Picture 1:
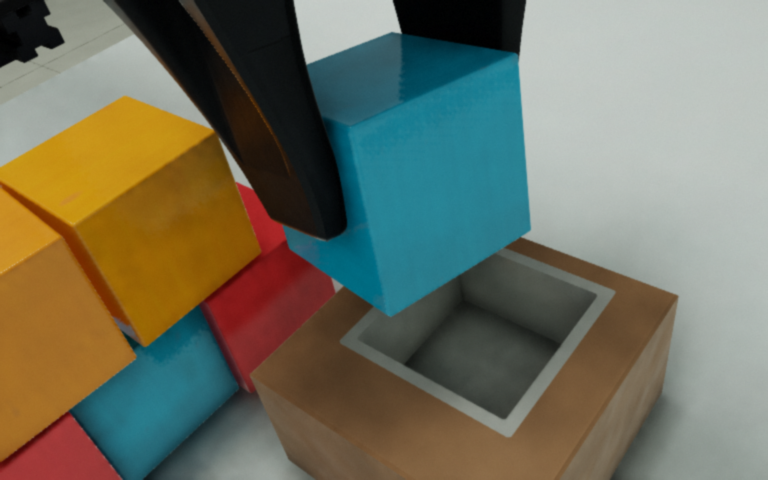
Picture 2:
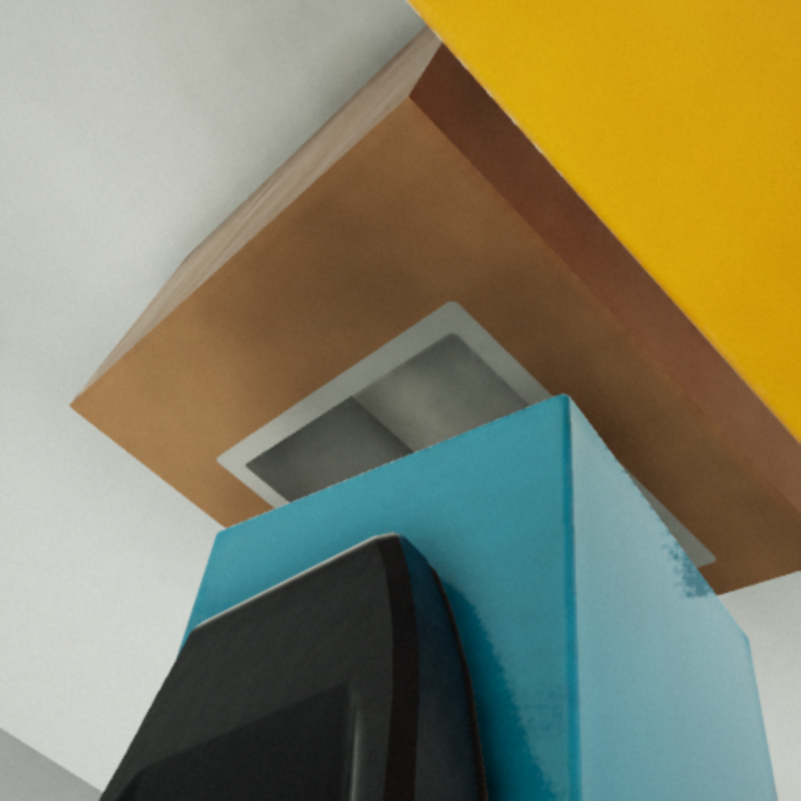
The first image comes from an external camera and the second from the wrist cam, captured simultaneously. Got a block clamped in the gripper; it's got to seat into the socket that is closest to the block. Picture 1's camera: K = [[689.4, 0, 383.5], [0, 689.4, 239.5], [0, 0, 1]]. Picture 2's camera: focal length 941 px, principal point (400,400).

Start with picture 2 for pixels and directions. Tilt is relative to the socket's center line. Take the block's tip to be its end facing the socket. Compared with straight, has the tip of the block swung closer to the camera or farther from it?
farther
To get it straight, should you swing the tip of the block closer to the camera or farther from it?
closer
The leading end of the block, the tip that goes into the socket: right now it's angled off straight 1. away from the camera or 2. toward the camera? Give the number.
1
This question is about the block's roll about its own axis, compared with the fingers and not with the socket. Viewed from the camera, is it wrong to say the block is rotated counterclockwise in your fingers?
Yes
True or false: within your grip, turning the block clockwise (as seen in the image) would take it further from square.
True
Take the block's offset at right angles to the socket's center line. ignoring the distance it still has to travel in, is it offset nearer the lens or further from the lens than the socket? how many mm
nearer the lens, 14.1 mm
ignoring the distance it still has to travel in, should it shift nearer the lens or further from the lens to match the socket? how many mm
further from the lens, 14.1 mm
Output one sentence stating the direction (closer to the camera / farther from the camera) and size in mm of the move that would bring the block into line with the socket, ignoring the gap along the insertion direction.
Move it 14.1 mm farther from the camera.
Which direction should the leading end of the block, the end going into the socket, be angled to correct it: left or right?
right
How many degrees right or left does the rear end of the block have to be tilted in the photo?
10° left.
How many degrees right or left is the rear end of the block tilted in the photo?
10° right.
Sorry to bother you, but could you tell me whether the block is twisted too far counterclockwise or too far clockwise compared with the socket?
Clockwise
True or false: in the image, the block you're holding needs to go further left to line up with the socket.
True
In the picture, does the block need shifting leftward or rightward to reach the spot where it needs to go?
It needs shifting leftward.
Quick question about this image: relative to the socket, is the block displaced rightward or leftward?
It's displaced rightward.
